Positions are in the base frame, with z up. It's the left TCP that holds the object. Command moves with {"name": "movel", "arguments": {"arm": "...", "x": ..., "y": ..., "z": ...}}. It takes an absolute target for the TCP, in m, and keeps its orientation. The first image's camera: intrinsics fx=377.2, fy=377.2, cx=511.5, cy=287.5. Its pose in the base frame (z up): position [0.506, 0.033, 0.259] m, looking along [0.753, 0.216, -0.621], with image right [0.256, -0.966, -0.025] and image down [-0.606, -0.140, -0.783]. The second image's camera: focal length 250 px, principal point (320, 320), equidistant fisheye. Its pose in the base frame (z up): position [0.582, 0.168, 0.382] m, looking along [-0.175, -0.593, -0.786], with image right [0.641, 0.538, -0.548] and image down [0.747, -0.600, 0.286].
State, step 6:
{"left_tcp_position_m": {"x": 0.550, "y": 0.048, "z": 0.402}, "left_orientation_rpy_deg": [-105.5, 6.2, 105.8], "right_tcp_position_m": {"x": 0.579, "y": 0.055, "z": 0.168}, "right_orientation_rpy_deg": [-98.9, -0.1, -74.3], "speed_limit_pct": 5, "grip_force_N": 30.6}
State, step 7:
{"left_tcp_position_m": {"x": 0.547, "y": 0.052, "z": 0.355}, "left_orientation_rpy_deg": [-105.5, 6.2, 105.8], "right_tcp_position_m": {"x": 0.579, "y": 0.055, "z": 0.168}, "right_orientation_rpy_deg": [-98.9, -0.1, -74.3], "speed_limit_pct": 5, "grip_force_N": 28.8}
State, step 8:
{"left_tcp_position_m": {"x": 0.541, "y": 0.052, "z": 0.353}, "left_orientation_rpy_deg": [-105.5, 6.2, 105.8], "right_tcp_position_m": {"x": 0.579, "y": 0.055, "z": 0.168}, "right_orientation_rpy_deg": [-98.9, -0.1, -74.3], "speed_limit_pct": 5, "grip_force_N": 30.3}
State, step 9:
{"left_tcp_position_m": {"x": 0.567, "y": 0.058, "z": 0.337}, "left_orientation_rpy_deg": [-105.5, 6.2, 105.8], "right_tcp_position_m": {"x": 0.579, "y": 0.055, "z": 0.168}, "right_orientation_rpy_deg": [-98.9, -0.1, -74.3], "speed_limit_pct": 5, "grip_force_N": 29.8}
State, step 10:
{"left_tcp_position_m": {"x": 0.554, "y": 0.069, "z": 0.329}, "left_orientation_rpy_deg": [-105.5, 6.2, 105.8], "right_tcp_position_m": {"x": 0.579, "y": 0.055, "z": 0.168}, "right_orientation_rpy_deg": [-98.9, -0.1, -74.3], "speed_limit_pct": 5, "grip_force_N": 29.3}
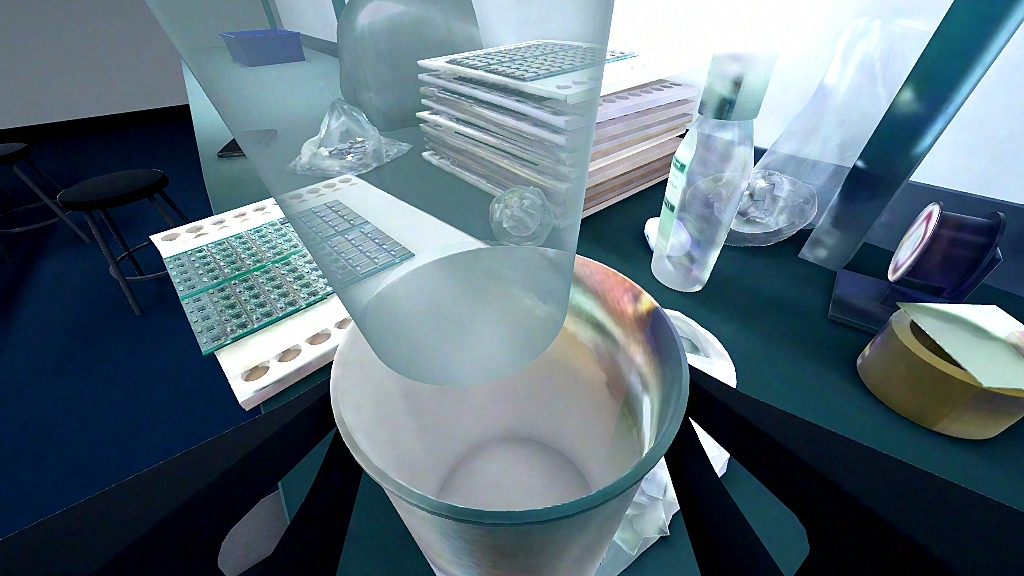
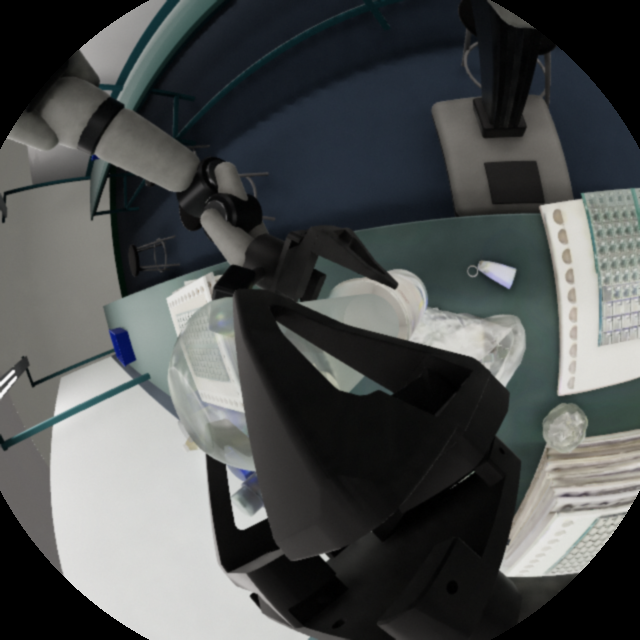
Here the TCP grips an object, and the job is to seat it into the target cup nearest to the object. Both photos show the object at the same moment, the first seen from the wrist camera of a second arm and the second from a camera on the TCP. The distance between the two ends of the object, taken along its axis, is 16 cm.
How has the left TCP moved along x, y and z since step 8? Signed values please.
{"x": 0.013, "y": 0.017, "z": -0.024}
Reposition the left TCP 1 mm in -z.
{"name": "movel", "arguments": {"arm": "left", "x": 0.554, "y": 0.069, "z": 0.328}}
